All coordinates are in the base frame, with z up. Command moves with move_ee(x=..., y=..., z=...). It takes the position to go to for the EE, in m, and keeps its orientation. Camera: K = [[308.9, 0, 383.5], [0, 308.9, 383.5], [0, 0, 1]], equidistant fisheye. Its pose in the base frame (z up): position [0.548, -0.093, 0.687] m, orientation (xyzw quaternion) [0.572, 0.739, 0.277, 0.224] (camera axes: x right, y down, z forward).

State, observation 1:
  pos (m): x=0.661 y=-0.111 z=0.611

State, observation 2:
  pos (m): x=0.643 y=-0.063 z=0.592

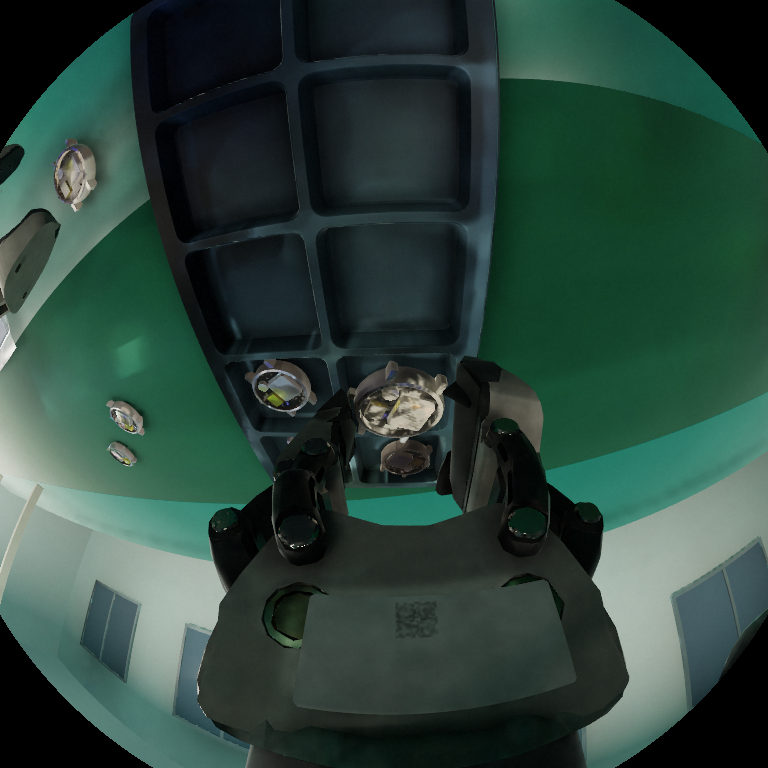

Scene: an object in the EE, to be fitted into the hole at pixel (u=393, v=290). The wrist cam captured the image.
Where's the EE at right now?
x=0.643 y=-0.063 z=0.592
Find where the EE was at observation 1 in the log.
x=0.661 y=-0.111 z=0.611
